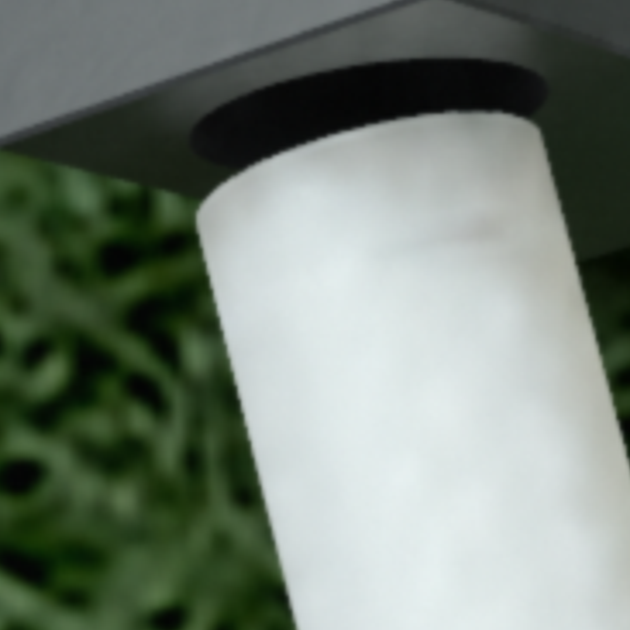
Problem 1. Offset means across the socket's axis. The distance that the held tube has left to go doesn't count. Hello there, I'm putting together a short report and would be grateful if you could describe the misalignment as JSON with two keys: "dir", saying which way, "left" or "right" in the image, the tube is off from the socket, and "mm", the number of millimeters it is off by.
{"dir": "left", "mm": 0.8}
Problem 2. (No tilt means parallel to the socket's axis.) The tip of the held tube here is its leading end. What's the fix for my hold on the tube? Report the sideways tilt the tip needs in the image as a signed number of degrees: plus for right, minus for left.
6°
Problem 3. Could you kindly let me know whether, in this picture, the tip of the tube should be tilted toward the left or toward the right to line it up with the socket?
The tip should be tilted toward the right.
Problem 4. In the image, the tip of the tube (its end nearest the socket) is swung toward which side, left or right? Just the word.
left
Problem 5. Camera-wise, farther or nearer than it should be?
Farther
